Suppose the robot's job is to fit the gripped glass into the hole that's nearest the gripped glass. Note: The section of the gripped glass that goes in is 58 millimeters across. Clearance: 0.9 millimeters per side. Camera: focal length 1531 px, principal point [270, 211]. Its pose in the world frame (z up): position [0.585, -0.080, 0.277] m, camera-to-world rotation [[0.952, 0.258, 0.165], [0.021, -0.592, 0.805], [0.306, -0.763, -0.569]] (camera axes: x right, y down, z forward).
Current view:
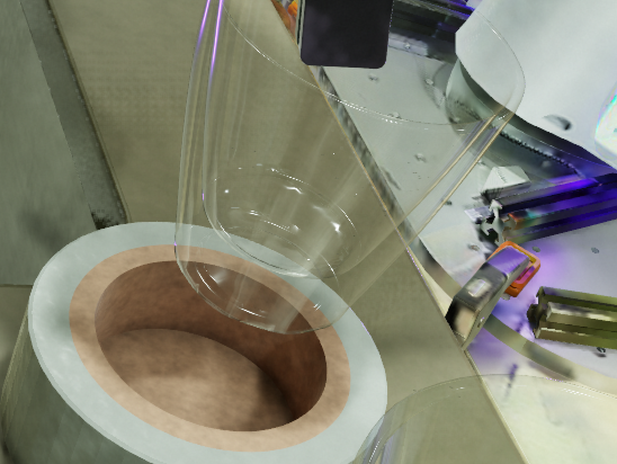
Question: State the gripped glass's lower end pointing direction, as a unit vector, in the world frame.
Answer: [-0.04, 0.00, -1.00]
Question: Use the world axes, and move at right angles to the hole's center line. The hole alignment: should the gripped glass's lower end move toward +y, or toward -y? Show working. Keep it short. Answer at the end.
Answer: Move to the right ≈ -4.6 mm, along [0.98, -0.20, 0.00]
Move further from the camera ≈ -18.0 mm, along [0.20, 0.98, 0.00]
y: -4.6 × -0.2 + -18.0 × 0.98 = -16.7 mm
Final answer: -y
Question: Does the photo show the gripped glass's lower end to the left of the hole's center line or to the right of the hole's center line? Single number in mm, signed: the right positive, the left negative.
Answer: 4.6
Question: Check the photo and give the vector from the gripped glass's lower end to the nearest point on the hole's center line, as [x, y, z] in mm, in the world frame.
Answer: [-8.2, -16.7, 0.0]
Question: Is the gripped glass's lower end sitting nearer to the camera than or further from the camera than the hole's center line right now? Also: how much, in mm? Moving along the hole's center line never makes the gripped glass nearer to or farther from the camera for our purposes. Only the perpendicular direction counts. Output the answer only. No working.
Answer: 18.0 mm further
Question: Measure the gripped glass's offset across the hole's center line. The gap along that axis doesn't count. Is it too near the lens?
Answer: No
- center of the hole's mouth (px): [212, 341]
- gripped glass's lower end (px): [260, 273]
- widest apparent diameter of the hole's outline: 242 px
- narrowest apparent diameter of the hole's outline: 156 px
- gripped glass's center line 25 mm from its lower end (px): [294, 198]
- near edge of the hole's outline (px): [180, 418]
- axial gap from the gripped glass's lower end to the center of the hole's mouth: 11.5 mm
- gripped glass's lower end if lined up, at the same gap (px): [226, 307]
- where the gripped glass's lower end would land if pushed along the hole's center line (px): [246, 306]
